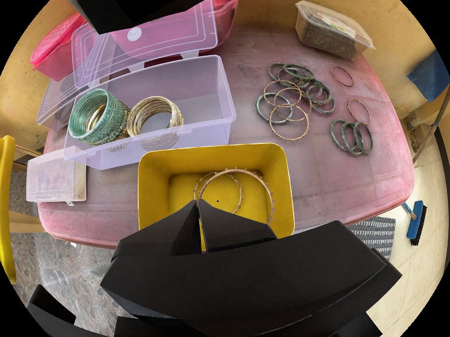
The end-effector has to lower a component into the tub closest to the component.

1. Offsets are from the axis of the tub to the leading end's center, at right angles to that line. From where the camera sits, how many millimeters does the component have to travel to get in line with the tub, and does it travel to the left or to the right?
17 mm, to the left
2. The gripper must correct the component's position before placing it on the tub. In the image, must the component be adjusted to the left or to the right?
To the left
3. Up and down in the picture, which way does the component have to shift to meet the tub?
Up
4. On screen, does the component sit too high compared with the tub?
No
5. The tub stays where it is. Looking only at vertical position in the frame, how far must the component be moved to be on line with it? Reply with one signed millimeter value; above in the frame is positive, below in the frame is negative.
+8 mm
